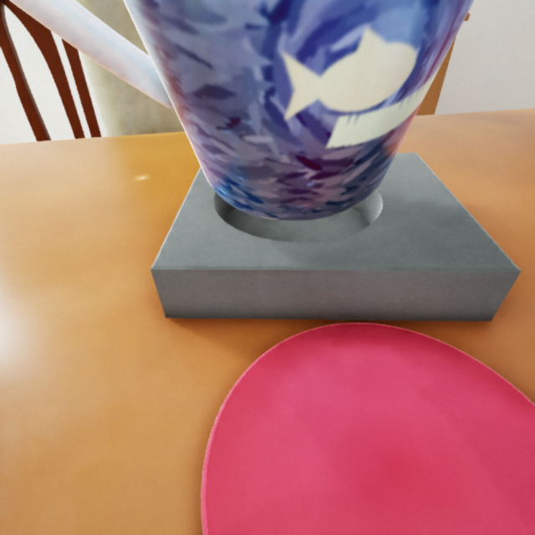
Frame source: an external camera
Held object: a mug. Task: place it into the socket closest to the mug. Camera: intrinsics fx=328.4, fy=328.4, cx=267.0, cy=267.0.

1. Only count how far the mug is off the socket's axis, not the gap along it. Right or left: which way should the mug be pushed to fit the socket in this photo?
It should be pushed to the right.
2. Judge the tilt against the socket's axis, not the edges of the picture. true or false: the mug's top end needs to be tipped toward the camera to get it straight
false
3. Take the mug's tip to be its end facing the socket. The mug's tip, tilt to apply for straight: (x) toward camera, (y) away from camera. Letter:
x
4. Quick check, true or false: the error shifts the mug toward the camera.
True
